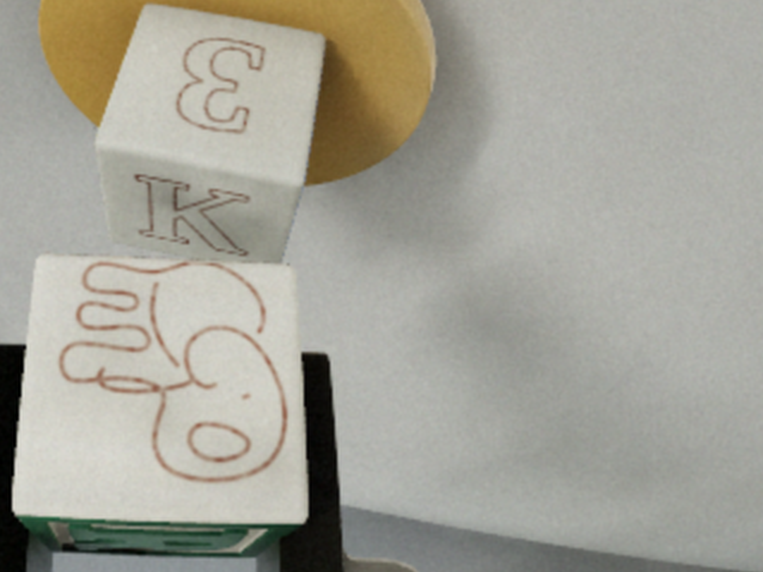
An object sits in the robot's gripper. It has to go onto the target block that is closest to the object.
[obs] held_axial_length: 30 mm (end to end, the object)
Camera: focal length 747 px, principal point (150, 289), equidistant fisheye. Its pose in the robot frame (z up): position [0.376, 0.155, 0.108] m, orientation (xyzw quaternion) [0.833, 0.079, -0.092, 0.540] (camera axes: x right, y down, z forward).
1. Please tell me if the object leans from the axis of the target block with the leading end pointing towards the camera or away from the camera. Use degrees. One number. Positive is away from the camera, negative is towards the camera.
4
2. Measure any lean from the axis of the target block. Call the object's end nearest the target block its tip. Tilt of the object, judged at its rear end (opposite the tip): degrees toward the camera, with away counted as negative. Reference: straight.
4°
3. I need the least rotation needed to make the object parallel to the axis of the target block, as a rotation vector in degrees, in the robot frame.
[3, -12, 0]
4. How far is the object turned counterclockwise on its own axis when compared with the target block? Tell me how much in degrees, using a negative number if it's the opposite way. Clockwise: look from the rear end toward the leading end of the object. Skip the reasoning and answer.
-3
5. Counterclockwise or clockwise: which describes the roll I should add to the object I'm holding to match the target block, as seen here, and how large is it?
Counterclockwise, 3°.
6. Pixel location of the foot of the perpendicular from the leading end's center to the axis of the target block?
(163, 338)
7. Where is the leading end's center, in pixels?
(160, 310)
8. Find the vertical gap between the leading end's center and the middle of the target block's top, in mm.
20.5 mm
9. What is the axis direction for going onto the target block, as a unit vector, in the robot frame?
[0.00, 0.00, -1.00]
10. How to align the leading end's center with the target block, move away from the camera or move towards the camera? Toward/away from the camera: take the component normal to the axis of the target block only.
Away
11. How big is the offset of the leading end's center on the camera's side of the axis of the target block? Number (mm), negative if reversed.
9.7
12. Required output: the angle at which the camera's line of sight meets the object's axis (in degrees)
64°
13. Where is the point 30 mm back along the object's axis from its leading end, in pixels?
(154, 540)
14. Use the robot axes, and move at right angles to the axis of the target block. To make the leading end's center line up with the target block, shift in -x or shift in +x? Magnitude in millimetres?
+x, 0.8 mm
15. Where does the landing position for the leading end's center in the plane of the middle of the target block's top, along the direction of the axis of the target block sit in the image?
(194, 182)
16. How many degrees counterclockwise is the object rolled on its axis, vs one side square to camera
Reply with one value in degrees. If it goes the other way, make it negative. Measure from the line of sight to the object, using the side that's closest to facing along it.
-2
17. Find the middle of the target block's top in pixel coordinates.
(194, 217)
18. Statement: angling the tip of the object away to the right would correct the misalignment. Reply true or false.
true
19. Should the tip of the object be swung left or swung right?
It should be swung right.
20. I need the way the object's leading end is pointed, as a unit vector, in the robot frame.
[-0.21, -0.06, -0.98]
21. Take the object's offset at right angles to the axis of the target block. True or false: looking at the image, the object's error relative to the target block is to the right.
False
